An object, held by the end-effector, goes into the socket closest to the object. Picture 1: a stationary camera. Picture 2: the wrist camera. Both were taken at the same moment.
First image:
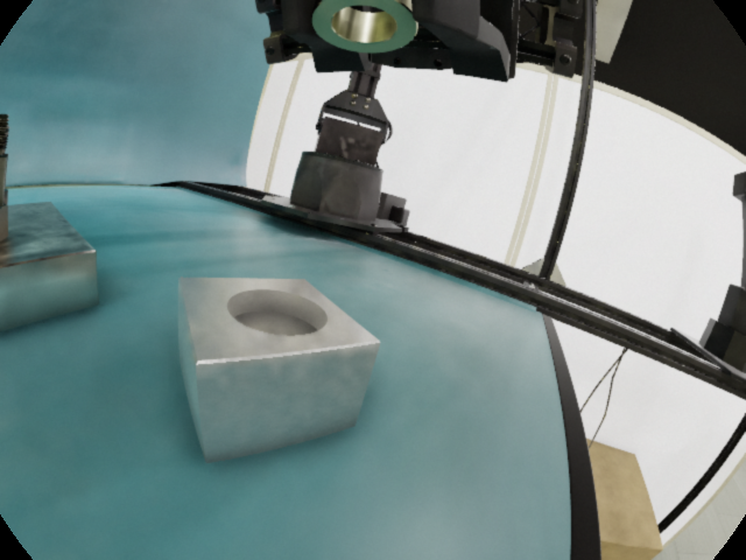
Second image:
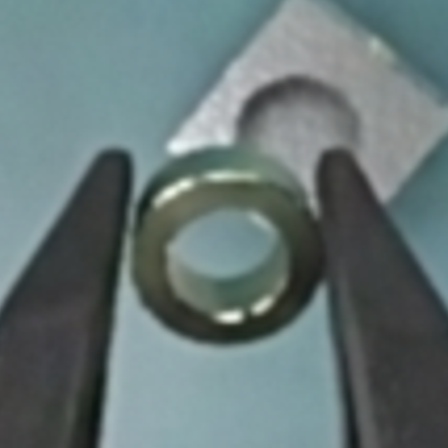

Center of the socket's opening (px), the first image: (277, 309)
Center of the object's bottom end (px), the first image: (363, 26)
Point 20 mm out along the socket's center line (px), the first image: (290, 235)
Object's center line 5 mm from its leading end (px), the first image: (366, 12)
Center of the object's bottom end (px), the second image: (223, 227)
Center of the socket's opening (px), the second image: (296, 138)
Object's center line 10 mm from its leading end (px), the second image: (226, 258)
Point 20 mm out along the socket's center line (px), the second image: (291, 161)
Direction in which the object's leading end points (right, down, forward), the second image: [-0.03, -0.17, 0.98]
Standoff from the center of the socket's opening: 74.3 mm
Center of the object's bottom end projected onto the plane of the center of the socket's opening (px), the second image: (267, 120)
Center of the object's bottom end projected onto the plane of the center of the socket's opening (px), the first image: (291, 322)
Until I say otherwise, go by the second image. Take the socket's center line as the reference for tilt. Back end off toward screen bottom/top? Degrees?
Toward screen bottom, 6°
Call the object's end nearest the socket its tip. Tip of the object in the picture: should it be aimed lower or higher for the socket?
lower
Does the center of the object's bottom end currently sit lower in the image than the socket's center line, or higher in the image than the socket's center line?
Higher
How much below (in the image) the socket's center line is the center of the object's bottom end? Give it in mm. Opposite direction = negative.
-3.9
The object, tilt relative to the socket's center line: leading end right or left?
Left
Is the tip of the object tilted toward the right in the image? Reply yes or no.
no
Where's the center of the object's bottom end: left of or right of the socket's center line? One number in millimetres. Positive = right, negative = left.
-6.3
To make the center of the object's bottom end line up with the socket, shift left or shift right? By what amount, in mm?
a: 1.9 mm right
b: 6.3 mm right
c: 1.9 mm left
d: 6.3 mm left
b
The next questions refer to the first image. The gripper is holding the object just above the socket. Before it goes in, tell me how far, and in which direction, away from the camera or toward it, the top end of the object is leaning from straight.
9 degrees, away from the camera
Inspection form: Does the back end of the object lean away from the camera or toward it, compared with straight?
The back end leans 9° away from the camera.
